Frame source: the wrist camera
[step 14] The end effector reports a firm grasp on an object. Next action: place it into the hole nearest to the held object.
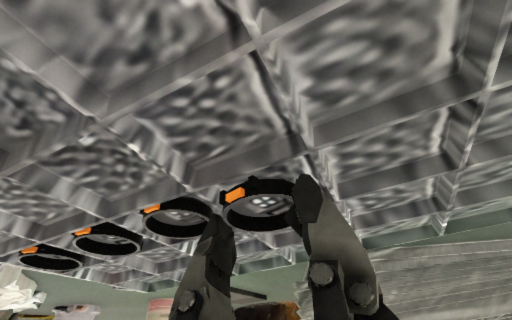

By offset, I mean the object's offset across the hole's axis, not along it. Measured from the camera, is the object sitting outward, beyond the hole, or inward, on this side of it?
Inward
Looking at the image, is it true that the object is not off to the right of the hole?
Yes
